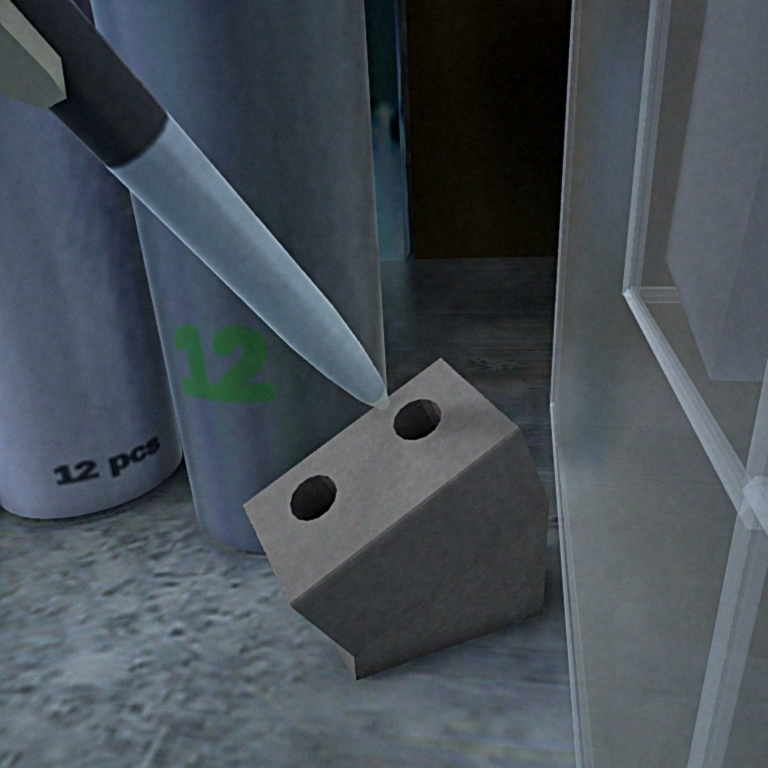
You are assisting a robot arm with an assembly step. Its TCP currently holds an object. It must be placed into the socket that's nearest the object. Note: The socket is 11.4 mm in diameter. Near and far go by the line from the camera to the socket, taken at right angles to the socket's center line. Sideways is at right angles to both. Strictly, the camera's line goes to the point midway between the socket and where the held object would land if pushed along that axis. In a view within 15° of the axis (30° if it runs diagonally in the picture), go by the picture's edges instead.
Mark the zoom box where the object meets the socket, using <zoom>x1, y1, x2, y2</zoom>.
<zoom>280, 270, 520, 510</zoom>
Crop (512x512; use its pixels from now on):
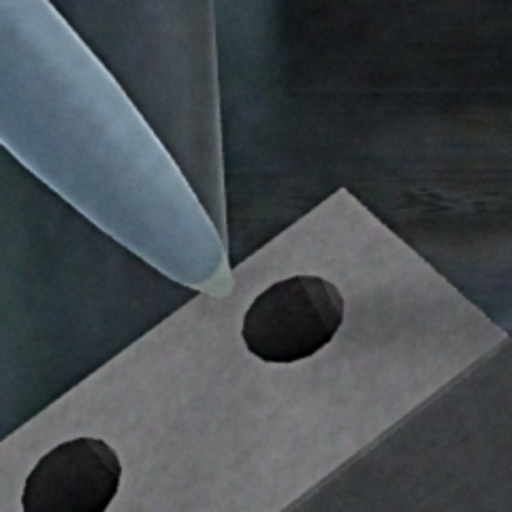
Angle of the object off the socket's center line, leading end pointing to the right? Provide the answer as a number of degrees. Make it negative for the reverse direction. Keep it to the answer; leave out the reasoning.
7
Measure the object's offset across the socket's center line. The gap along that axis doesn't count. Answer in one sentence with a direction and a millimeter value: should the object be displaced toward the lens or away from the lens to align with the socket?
It should be displaced 2 mm toward the lens.
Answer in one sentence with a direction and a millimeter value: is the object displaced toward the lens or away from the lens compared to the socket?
It is displaced 2 mm away from the lens.
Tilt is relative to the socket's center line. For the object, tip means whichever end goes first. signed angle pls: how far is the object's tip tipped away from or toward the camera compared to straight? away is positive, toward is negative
+6°
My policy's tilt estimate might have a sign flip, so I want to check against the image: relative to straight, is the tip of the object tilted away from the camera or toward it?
The tip is tilted away from the camera.
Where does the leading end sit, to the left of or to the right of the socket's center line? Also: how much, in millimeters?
Left, 4 mm
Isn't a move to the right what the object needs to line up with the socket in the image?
Yes
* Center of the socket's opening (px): (292, 318)
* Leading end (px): (222, 286)
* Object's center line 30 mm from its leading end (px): (67, 119)
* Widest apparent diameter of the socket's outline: 109 px
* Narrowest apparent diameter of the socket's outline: 80 px
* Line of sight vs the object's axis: 40 deg
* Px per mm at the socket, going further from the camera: 7.1
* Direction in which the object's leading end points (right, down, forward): [0.44, 0.49, 0.75]
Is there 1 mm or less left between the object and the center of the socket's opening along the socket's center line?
No
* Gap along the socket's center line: 7 mm
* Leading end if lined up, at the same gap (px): (267, 275)
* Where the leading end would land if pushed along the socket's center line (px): (248, 328)
